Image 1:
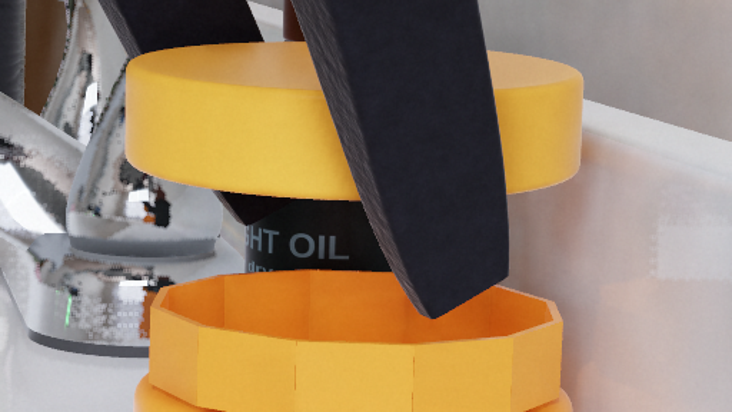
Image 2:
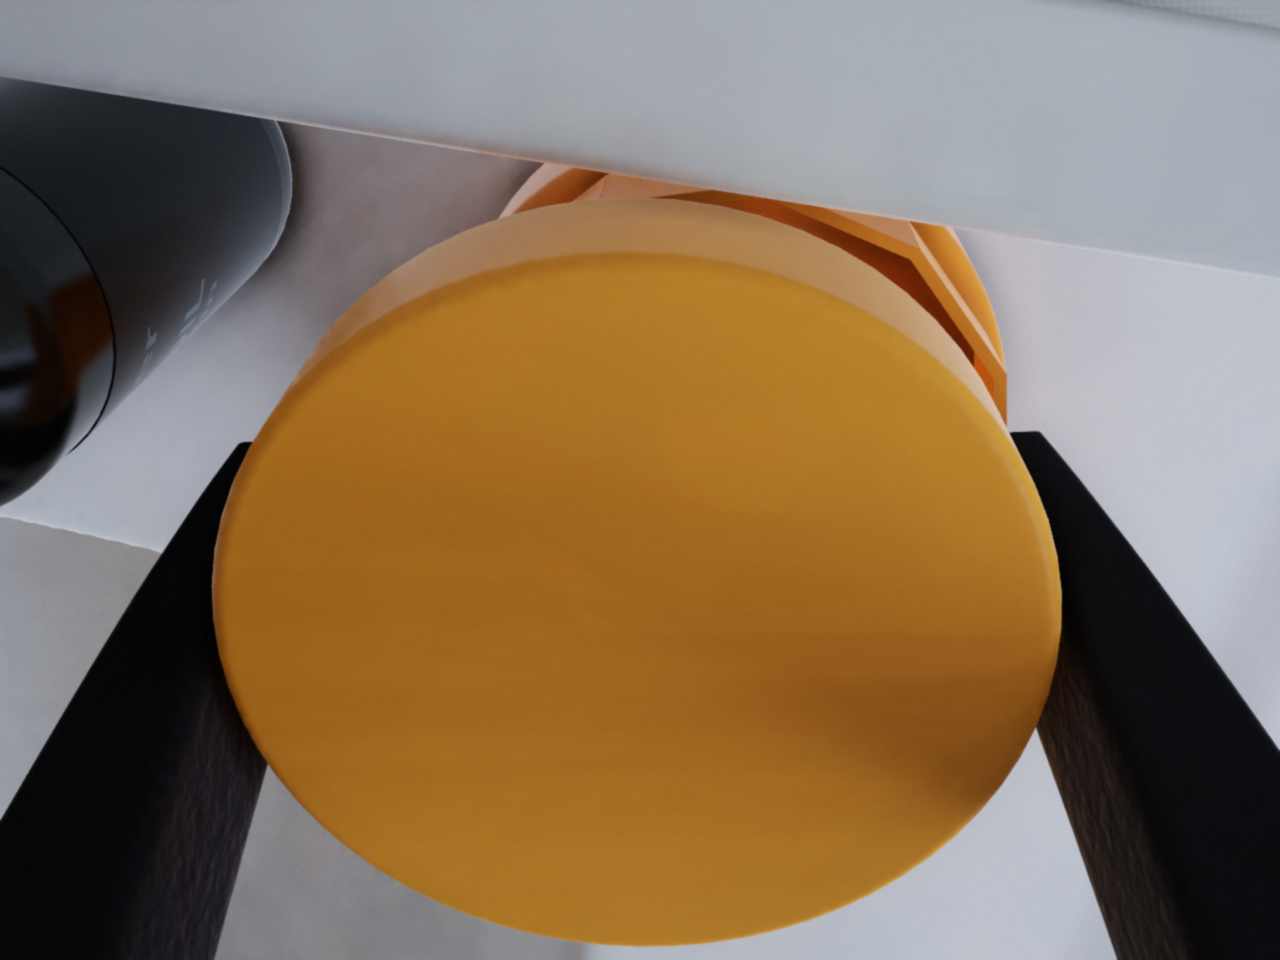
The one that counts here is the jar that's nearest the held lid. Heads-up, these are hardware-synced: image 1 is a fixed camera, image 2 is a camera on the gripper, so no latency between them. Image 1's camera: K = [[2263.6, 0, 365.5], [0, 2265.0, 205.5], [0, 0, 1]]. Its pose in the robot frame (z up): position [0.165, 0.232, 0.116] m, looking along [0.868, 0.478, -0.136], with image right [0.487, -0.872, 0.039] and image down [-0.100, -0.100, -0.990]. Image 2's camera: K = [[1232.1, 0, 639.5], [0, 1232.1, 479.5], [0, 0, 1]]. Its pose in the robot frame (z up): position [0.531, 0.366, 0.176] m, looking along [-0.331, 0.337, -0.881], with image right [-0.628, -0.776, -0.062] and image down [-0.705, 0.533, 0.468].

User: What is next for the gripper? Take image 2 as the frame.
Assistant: Shift the held lid 8 mm right and 1 mm to the far side. Then guide it straight on.
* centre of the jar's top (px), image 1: [357, 303]
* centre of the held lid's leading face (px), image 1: [352, 163]
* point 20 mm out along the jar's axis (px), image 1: [362, 180]
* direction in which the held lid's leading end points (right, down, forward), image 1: [-0.03, 0.98, 0.17]
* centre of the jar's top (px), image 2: [716, 473]
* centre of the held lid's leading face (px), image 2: [638, 561]
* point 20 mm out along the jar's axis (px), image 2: [714, 566]
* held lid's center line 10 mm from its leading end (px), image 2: [635, 621]
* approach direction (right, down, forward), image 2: [0.06, -0.47, 0.88]
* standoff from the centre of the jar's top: 22 mm
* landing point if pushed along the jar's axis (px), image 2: [650, 461]
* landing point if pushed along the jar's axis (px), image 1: [347, 294]
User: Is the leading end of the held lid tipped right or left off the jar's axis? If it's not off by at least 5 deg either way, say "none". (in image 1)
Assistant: none
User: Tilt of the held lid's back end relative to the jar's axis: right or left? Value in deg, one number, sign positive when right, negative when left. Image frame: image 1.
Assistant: -1
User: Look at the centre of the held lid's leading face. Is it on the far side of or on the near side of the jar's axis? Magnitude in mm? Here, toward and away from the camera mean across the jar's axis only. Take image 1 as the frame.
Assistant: 7 mm to the far side
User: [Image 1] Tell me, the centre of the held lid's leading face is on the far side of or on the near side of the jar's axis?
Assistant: far side
